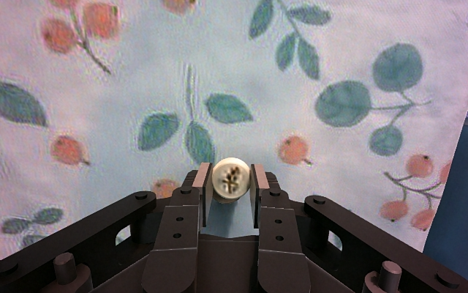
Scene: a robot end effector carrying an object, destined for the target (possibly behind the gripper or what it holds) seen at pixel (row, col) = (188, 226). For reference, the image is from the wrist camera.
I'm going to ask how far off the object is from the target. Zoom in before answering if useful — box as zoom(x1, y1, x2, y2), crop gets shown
zoom(160, 110, 270, 220)
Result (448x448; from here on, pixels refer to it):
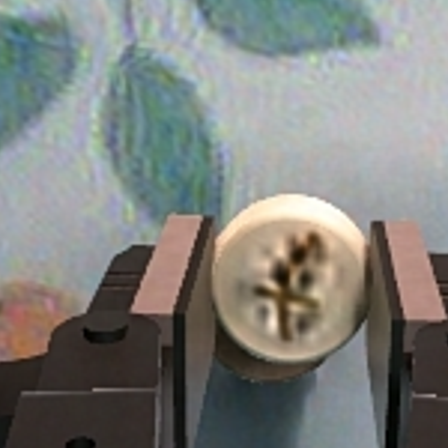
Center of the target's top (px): (269, 319)
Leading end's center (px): (292, 268)
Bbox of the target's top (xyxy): [194, 249, 342, 385]
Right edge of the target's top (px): (343, 328)
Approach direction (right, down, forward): [0.03, -0.27, 0.96]
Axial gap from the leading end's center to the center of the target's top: 3.2 mm
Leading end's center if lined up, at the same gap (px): (267, 327)
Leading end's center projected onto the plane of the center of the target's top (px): (293, 260)
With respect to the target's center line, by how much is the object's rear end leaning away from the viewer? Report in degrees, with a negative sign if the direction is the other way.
-4.2
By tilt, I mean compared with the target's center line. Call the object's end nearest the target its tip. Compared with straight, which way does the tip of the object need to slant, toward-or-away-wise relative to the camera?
Toward the camera
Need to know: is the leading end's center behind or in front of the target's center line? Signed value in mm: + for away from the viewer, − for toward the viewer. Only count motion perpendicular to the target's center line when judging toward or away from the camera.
-10.6
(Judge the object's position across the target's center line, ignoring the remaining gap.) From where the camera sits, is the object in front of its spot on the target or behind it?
in front
